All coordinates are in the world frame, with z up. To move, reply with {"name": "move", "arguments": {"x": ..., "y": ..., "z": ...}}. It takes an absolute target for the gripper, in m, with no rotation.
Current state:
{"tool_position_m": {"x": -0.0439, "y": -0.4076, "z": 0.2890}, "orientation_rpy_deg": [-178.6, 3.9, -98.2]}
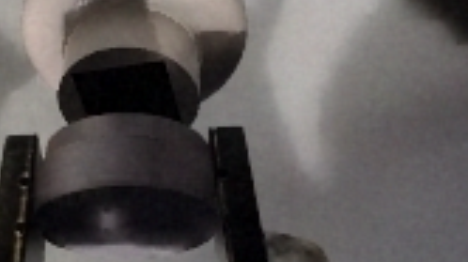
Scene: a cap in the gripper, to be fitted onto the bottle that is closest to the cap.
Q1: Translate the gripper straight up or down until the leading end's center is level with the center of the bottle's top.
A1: {"name": "move", "arguments": {"x": -0.0439, "y": -0.4076, "z": 0.2811}}
